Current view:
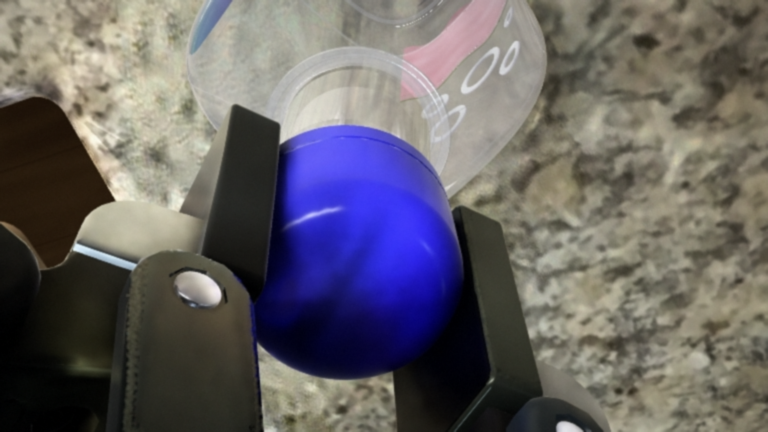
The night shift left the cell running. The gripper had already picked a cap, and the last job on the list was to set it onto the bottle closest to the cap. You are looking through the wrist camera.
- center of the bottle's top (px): x=347, y=195
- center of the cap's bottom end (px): x=343, y=221
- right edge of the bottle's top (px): x=429, y=209
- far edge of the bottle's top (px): x=335, y=265
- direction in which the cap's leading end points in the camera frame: [-0.08, -0.48, 0.87]
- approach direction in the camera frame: [0.04, -0.49, 0.87]
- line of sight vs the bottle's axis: 29°
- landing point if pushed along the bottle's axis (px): x=347, y=198
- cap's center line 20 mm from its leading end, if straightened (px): x=330, y=301

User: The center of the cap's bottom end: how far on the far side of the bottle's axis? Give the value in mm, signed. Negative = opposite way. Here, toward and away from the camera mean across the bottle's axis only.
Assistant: 0.4

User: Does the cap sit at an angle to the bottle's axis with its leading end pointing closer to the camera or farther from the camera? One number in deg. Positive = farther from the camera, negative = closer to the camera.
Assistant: 2

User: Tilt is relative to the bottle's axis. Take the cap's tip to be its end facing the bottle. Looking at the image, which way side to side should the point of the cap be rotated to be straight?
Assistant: Right

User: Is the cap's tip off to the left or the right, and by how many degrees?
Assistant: The left, 7°

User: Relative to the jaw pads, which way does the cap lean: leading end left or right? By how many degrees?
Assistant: 0°
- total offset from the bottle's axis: 0.4 mm
